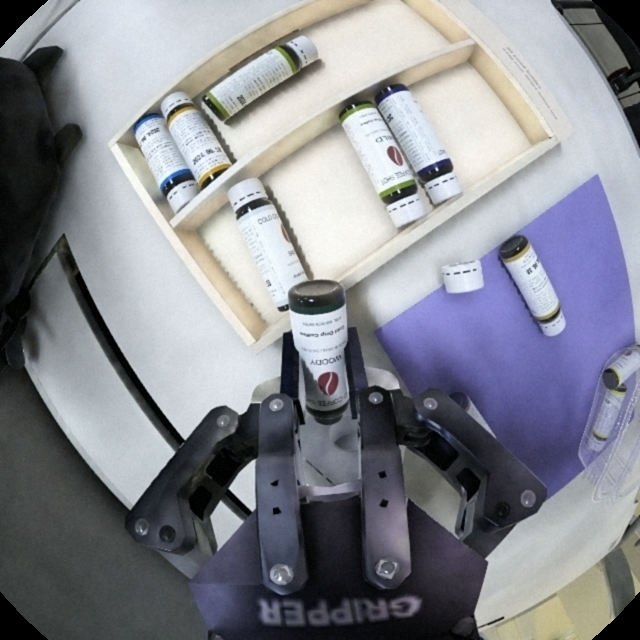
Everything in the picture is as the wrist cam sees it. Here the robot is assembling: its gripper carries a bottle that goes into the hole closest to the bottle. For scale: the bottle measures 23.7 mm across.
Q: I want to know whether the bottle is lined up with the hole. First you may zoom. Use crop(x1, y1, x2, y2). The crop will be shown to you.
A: crop(230, 240, 520, 530)
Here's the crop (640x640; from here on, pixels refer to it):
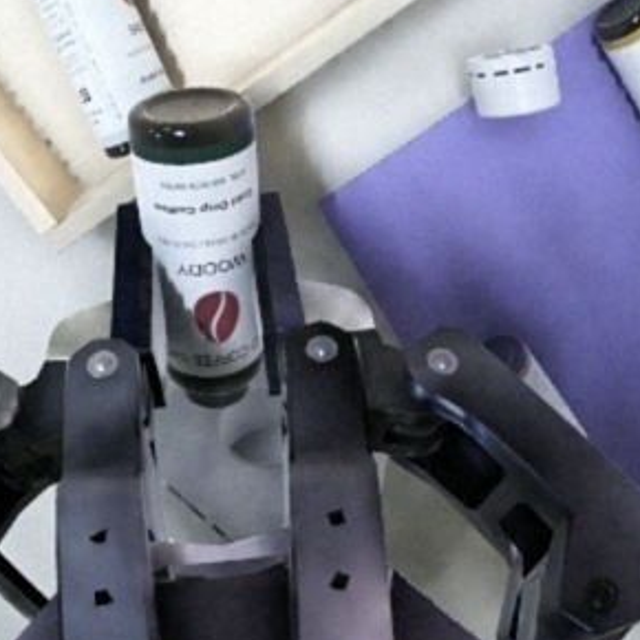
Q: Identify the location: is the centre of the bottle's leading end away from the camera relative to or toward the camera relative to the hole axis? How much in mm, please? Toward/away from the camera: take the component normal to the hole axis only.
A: 3 mm away
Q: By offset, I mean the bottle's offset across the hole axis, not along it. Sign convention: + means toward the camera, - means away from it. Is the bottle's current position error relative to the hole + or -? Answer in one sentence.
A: The error is -.
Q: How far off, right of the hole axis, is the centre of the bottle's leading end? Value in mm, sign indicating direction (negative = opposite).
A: -12
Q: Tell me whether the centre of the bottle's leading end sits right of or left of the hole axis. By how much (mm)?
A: 12 mm left
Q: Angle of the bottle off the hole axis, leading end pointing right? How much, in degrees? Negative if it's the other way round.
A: -1
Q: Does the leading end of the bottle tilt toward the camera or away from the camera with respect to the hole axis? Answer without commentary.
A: Toward
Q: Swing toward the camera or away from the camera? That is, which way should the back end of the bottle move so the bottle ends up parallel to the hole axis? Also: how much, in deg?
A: 3° toward
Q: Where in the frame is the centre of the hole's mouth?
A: (267, 424)
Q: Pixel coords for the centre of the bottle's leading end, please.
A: (216, 384)
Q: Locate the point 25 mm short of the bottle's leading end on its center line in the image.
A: (208, 302)
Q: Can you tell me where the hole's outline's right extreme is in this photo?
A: (317, 419)
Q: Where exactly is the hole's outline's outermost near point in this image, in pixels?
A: (272, 464)
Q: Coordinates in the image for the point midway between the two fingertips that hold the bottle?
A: (202, 228)
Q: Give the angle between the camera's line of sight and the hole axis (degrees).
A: 39
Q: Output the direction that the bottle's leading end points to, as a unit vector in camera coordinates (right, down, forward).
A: [0.09, 0.90, 0.43]
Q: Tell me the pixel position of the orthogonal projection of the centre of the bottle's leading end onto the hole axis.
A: (266, 390)
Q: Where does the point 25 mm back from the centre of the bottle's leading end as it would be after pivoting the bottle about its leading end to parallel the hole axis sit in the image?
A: (207, 306)
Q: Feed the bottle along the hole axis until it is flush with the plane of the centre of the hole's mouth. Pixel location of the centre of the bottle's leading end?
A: (220, 418)
